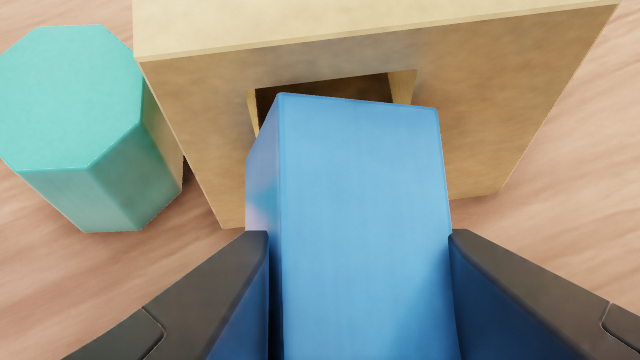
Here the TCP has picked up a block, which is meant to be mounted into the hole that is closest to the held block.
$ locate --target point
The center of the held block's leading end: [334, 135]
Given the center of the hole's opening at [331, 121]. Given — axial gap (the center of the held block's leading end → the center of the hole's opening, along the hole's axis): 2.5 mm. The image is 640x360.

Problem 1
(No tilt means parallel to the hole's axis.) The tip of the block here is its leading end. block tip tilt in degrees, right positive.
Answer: 5
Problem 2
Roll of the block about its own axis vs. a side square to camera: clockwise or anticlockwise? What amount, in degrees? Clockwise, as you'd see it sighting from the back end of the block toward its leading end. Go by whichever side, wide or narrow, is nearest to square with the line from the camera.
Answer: 19° clockwise
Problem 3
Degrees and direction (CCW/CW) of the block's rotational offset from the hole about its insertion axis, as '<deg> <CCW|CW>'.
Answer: 18 CW
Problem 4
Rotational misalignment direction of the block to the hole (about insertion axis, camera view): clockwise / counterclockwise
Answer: clockwise
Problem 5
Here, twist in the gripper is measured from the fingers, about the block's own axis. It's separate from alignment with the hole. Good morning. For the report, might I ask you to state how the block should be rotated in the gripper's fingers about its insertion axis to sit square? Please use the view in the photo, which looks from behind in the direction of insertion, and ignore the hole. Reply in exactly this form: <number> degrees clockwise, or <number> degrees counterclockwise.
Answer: 15 degrees counterclockwise
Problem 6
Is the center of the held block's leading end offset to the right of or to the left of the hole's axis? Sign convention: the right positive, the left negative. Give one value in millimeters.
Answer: 0.0
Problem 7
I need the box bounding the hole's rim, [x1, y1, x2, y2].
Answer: [243, 68, 418, 164]
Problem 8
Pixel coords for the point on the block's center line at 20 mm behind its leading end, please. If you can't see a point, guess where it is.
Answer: [340, 240]
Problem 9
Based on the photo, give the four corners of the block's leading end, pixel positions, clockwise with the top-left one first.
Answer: [277, 89], [438, 105], [376, 169], [244, 160]
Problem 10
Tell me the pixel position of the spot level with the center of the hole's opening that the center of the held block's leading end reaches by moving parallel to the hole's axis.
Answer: [332, 122]
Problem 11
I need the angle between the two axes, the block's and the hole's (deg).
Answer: 5
